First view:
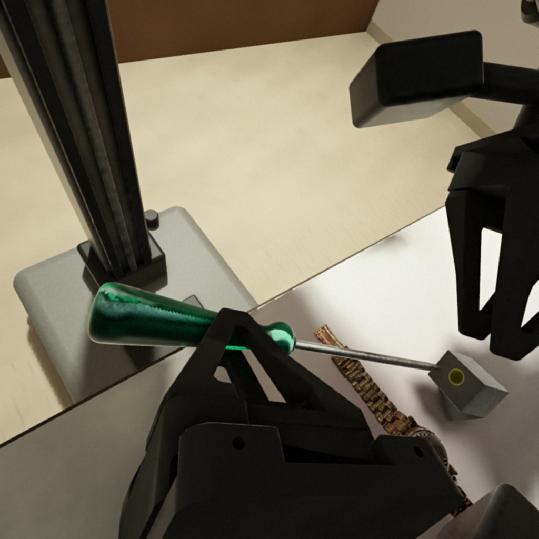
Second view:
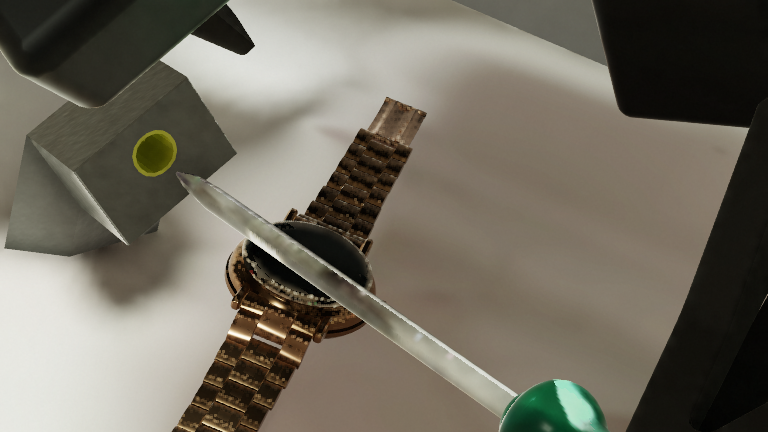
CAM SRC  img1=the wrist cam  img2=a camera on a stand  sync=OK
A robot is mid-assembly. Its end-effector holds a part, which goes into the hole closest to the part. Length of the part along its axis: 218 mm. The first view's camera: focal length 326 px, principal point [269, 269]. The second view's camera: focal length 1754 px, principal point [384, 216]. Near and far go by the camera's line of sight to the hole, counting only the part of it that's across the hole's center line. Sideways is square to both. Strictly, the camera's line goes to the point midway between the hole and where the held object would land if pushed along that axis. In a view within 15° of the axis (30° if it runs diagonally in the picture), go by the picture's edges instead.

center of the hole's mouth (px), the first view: [456, 376]
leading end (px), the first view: [441, 368]
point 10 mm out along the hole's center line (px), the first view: [447, 374]
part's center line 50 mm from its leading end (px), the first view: [387, 359]
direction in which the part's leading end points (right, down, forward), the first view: [0.89, 0.23, 0.39]
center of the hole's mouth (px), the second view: [154, 153]
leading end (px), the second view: [176, 173]
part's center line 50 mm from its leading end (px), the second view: [303, 261]
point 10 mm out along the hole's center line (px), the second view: [174, 166]
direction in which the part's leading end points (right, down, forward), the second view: [-0.60, -0.38, 0.70]
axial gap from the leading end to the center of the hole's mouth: 15.8 mm
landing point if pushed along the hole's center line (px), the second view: [146, 151]
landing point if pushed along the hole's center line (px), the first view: [456, 373]

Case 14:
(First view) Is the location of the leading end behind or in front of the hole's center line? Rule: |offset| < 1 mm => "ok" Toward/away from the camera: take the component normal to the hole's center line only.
ok

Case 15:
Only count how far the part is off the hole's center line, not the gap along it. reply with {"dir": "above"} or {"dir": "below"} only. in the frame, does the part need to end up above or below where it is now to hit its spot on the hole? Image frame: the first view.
{"dir": "below"}

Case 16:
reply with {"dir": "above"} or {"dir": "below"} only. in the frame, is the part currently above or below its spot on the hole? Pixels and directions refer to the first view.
{"dir": "above"}

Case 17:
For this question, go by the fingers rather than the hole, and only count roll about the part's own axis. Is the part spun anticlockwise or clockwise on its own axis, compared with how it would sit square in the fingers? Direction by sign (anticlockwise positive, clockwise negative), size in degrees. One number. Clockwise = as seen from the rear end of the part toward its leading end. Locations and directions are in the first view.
12

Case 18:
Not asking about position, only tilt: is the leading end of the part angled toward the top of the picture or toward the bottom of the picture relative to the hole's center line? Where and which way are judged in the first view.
up

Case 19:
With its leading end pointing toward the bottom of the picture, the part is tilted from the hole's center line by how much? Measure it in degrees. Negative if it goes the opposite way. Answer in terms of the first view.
-6

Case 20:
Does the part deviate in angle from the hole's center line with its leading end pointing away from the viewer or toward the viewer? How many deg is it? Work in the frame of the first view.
toward, 1 degree

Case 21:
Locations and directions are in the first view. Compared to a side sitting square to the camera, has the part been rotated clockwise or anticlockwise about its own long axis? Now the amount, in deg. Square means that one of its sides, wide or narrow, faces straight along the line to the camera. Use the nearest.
Can't tell exactly from this view: somewhere between 49 degrees clockwise and 17 degrees clockwise. I'd look again from closer, or from another side.
